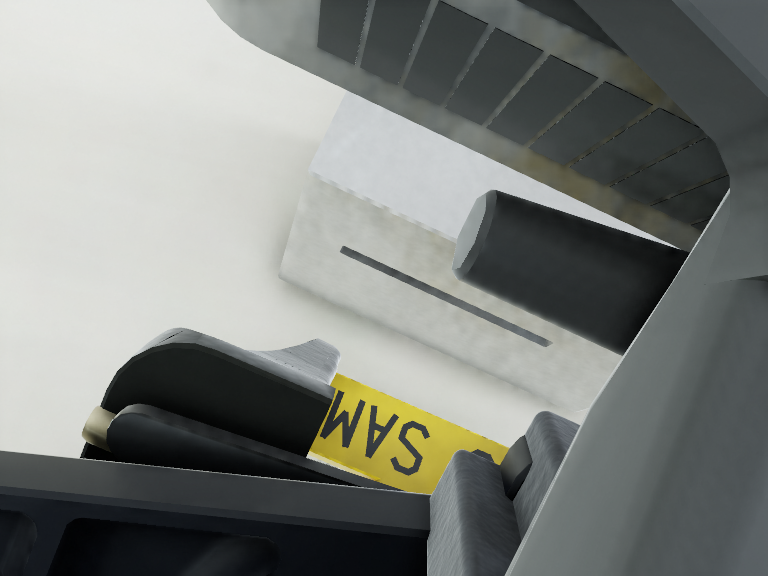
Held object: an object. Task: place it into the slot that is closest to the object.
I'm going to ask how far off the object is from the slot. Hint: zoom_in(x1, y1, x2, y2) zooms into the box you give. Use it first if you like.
zoom_in(280, 116, 740, 576)
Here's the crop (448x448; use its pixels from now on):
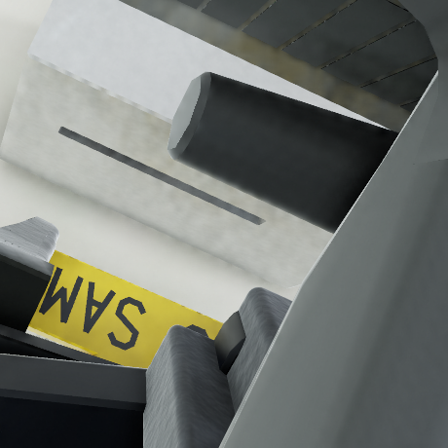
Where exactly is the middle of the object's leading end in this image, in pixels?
[153, 295]
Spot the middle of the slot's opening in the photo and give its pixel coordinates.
[162, 176]
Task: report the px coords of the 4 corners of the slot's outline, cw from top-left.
[61, 125], [267, 220], [258, 225], [57, 132]
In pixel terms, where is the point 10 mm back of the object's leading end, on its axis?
[138, 338]
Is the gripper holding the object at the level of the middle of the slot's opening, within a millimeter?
no
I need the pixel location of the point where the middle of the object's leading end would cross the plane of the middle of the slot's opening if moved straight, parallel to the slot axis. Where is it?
[193, 187]
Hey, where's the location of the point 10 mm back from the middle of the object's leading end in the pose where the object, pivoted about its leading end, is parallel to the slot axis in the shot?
[136, 339]
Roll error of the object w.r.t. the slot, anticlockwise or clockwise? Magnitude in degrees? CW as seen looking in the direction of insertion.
1 deg anticlockwise
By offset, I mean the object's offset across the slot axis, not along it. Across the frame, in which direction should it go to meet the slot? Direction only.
left
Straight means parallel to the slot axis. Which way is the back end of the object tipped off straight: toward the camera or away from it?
The back end is tipped toward the camera.
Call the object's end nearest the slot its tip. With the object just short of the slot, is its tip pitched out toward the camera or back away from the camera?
Back away from the camera
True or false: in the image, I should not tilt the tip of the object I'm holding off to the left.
True
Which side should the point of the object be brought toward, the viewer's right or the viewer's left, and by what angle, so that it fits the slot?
The viewer's right, 2°
